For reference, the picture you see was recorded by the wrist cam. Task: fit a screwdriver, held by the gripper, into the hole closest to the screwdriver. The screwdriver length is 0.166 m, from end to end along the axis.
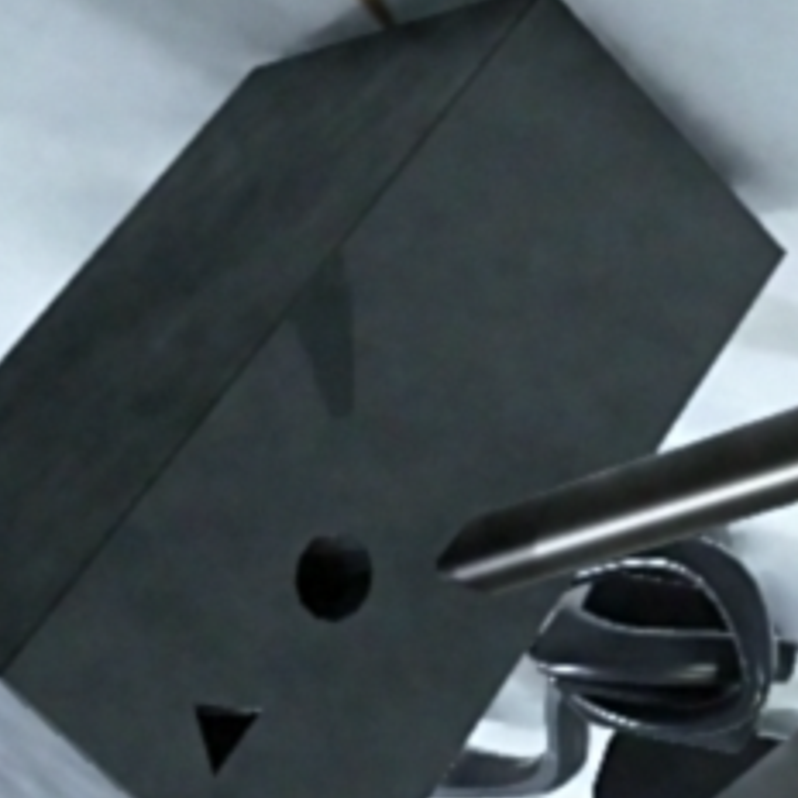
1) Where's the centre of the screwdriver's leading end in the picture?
[447, 566]
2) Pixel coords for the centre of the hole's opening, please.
[334, 576]
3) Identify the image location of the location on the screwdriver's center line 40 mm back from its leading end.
[726, 476]
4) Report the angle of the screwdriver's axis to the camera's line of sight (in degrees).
26.3 degrees
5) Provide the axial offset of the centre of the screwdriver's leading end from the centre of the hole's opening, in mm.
11.0 mm
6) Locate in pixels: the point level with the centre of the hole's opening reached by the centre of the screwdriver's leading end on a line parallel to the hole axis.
[362, 575]
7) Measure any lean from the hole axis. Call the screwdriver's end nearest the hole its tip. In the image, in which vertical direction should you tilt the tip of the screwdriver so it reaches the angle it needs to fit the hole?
Up
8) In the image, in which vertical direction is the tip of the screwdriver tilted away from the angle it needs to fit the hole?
Down
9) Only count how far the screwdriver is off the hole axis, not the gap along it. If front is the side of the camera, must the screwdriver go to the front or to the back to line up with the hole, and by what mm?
To the front, 2.4 mm.
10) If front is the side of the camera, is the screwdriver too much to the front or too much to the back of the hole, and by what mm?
Too much to the back, 2.4 mm.
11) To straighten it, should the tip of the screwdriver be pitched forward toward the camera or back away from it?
The tip should be pitched forward toward the camera.
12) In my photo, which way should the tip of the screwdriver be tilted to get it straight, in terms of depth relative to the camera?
Toward the camera
